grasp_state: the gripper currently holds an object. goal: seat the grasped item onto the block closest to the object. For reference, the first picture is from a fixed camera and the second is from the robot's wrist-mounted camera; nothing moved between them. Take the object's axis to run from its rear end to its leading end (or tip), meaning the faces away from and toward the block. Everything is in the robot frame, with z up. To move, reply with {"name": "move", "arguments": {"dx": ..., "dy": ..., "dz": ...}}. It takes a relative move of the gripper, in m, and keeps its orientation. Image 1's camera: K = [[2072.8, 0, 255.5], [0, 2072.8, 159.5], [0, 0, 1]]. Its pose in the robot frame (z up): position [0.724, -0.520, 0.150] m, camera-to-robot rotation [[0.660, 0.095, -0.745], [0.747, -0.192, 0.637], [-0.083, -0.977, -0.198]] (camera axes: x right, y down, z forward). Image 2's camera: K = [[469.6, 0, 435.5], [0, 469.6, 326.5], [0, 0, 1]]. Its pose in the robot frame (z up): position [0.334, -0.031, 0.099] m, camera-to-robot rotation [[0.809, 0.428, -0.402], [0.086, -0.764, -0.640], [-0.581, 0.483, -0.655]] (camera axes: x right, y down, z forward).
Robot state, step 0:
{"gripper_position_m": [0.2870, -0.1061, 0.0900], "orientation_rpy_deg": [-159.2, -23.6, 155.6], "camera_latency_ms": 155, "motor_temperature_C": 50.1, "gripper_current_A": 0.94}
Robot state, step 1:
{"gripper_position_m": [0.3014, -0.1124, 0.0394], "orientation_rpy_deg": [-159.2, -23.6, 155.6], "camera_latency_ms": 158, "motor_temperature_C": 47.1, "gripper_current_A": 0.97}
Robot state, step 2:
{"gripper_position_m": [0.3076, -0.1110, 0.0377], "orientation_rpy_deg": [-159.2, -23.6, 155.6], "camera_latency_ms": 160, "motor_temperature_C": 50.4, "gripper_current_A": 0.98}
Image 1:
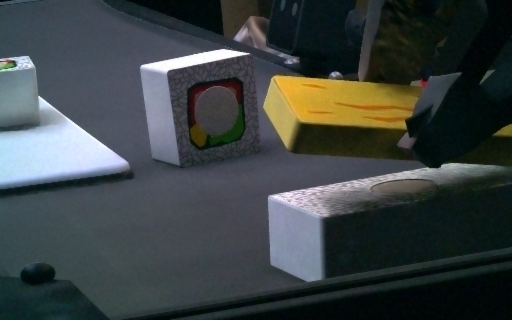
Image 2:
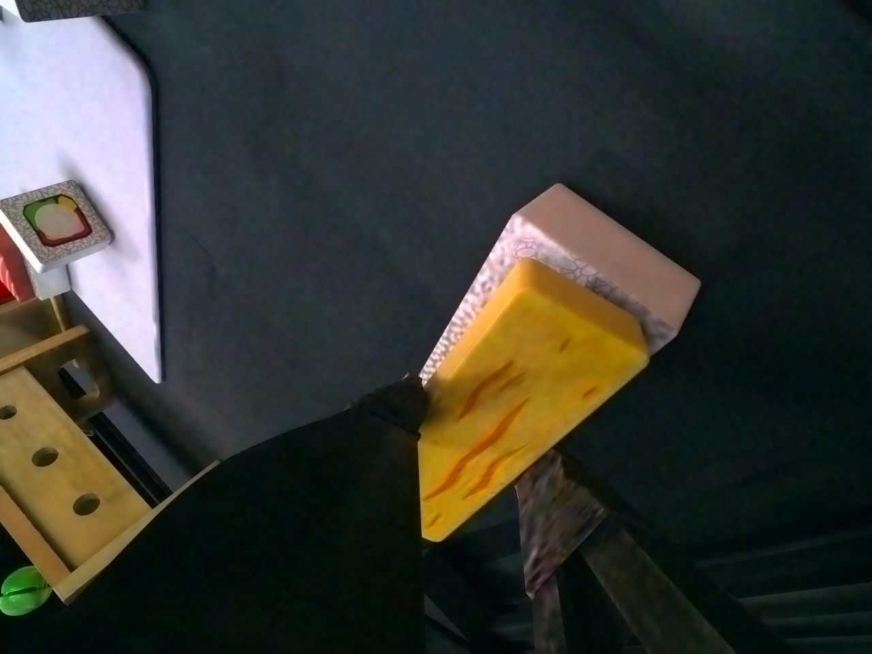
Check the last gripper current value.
0.98 A

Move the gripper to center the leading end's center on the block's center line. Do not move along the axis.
{"name": "move", "arguments": {"dx": 0.0003, "dy": 0.0016, "dz": 0.0000}}

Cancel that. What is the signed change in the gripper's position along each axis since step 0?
[0.0206, -0.0049, -0.0523]

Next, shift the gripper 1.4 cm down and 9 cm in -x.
{"name": "move", "arguments": {"dx": -0.0900, "dy": 0.0000, "dz": -0.0140}}
